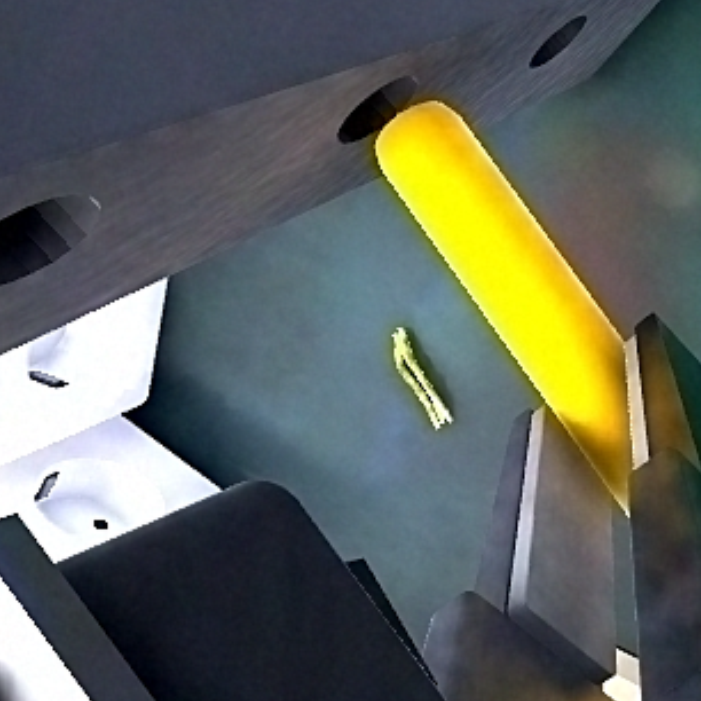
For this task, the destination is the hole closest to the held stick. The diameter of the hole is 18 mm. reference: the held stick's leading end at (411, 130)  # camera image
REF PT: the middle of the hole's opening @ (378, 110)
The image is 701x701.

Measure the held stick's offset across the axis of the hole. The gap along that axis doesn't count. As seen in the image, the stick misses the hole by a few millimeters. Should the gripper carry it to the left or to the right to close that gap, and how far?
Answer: To the left, 2.3 mm

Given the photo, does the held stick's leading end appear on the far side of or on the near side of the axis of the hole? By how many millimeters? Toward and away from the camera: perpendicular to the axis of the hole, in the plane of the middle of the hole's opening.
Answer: 0.1 mm to the far side

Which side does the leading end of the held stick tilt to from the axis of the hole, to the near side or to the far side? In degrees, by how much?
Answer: 11° to the far side

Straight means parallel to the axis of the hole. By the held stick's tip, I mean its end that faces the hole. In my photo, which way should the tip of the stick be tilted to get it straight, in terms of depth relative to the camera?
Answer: Toward the camera
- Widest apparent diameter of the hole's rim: 100 px
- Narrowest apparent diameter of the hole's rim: 32 px
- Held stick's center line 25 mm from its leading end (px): (490, 239)
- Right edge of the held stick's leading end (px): (448, 104)
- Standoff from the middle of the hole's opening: 6.4 mm
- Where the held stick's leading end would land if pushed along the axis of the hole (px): (388, 102)
